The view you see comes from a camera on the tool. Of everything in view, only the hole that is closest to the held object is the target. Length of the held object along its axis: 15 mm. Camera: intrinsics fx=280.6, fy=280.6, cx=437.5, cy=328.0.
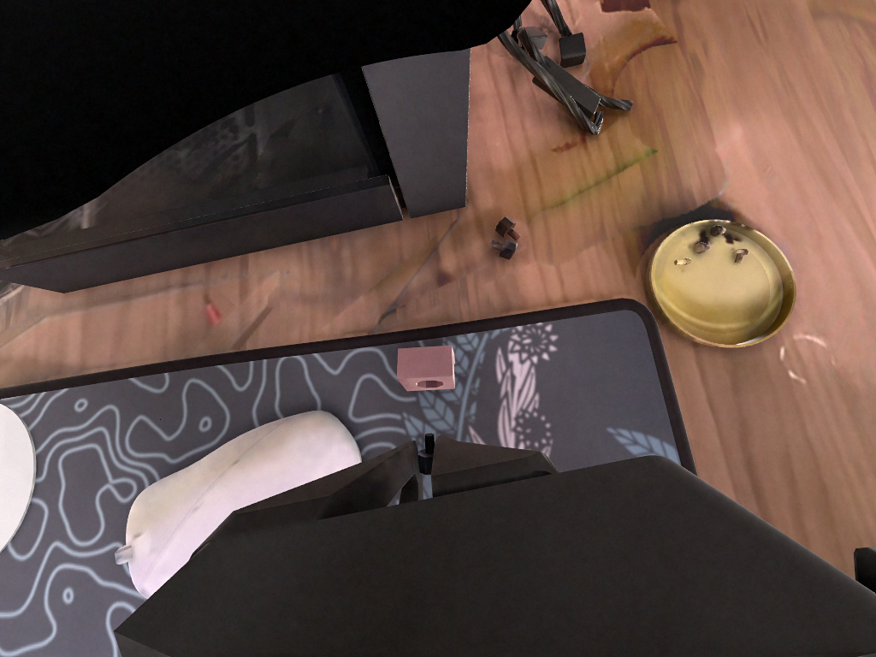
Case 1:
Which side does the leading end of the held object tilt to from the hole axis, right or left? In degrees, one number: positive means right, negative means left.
-1
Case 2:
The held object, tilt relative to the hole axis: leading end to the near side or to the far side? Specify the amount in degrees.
Near side, 23°
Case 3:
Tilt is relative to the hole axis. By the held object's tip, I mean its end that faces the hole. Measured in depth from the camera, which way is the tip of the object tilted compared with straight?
Toward the camera
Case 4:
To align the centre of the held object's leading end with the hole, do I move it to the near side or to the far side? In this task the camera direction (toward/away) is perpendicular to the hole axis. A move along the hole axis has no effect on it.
Near side
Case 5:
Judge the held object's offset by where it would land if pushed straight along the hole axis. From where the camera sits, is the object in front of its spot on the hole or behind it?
behind
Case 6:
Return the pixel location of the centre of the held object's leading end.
(429, 434)
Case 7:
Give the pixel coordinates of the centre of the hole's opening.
(429, 384)
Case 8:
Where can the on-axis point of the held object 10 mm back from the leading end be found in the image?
(430, 460)
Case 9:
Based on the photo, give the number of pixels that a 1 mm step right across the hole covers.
2.5
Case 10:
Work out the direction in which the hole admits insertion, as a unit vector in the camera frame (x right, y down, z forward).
[-0.03, -0.89, 0.45]
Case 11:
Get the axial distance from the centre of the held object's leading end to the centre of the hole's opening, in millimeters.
18.5 mm
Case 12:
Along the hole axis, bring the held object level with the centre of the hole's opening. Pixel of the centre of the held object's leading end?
(428, 389)
